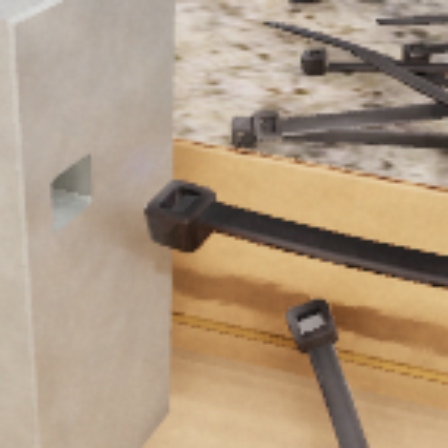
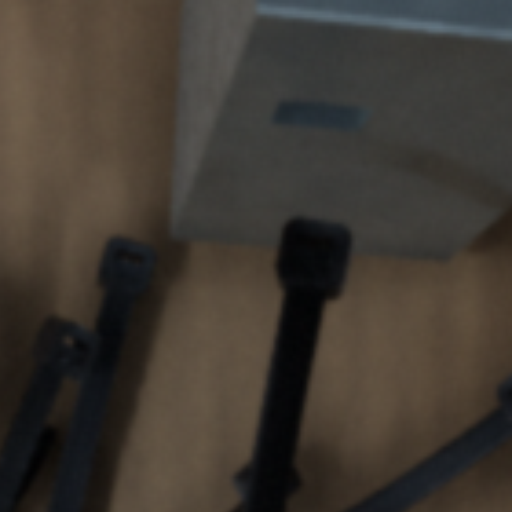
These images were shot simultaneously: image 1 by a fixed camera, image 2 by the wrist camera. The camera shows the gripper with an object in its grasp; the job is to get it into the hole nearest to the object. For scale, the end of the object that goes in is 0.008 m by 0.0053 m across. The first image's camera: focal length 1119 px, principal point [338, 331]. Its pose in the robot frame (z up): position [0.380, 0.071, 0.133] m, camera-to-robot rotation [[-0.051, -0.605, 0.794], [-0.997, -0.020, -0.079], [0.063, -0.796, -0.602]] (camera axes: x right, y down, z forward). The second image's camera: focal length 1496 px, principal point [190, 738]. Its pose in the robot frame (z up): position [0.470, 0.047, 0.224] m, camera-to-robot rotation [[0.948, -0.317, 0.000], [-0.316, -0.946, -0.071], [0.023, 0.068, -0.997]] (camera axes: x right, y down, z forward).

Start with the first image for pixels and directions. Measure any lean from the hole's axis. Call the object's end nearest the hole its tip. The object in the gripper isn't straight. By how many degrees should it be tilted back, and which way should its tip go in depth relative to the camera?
4°, tip toward the camera
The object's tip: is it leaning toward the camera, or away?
away
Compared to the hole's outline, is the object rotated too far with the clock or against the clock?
against
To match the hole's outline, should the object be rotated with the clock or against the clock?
with
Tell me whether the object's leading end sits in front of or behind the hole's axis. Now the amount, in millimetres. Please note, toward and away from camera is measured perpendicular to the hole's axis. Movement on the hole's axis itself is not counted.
0 mm
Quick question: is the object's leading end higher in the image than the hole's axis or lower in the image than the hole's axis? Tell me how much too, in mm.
0 mm
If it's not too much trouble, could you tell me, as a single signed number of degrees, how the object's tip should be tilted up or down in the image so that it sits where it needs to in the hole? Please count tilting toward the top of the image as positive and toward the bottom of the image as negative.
+5°
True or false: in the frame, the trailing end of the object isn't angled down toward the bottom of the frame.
True
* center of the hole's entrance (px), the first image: [72, 192]
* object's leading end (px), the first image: [154, 210]
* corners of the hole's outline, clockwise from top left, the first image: [50, 181], [91, 151], [92, 203], [52, 235]
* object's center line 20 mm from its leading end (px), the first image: [305, 229]
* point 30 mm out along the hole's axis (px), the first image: [295, 246]
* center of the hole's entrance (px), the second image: [321, 116]
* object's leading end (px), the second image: [318, 223]
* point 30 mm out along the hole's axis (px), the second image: [305, 398]
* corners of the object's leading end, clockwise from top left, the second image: [283, 213], [350, 213], [351, 232], [286, 232]
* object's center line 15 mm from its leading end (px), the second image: [310, 360]
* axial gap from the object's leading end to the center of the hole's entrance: 11 mm
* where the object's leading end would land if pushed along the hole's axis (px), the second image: [324, 115]
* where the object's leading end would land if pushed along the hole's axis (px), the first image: [73, 190]
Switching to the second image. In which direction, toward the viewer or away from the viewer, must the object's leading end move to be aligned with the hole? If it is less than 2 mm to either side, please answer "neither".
neither
